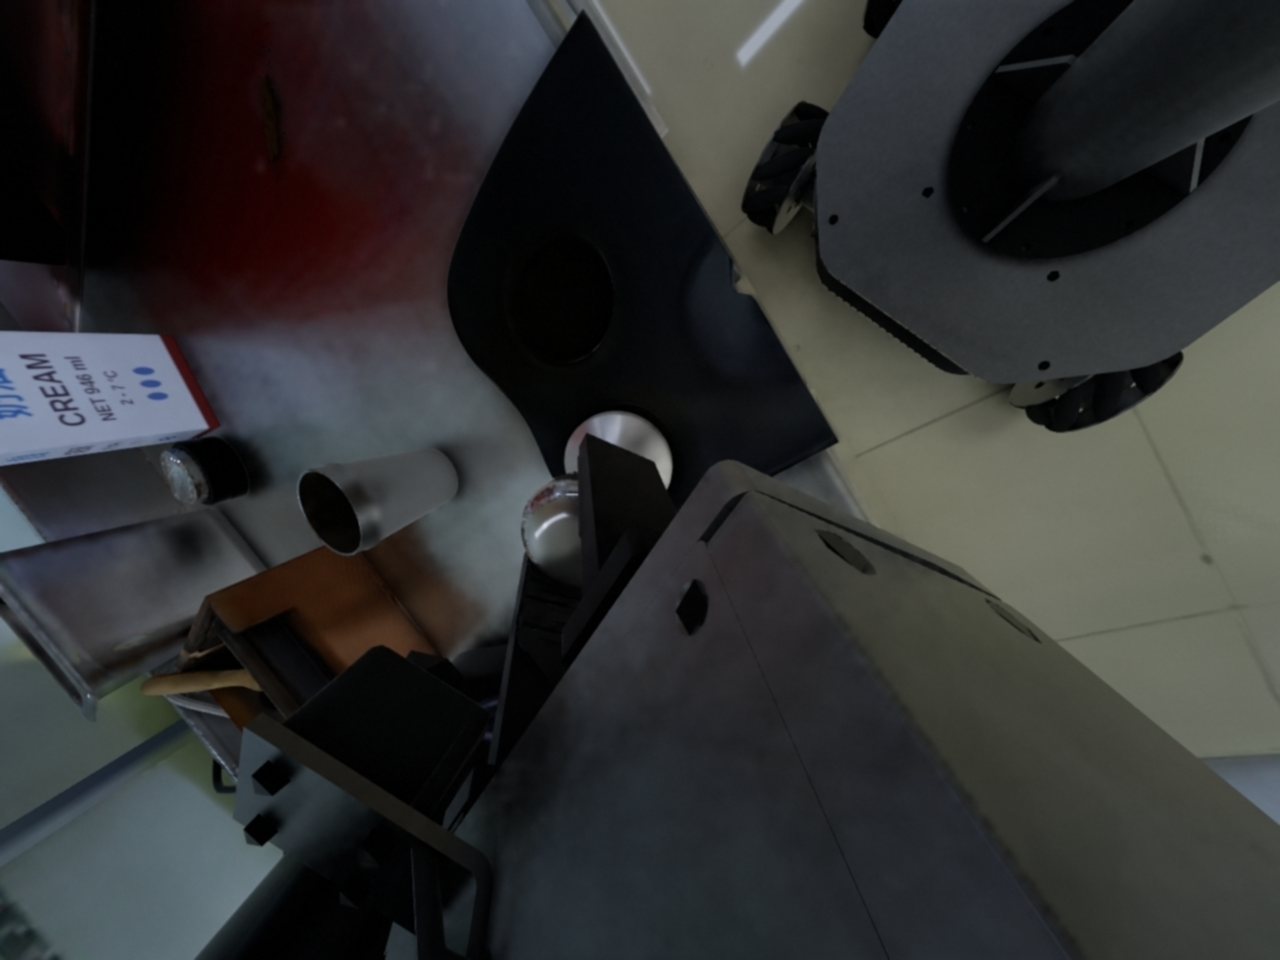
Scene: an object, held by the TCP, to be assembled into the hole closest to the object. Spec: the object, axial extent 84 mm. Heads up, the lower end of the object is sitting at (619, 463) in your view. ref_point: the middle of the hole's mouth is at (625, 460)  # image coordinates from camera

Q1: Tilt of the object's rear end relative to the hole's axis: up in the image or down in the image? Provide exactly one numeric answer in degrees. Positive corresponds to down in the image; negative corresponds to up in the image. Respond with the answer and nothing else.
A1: 2
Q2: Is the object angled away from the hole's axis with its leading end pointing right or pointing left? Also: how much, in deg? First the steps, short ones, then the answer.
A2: Leading end at (619, 463)
50 mm back along its center line: (596, 502)
If it were straight, that would be at (569, 496)
The difference has a component of 25.0 px right
At about 2.09 px/mm, that's 25.0 / 2.09 = 12.0 mm
Its rear end leans asin(12.0 / 50) = 14° that way, so its leading end points left
Answer: 14 degrees left
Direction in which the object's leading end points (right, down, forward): [0.14, -0.37, 0.92]
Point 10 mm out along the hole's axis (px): (618, 465)
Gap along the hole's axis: 9.0 mm
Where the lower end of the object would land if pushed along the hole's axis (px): (625, 459)
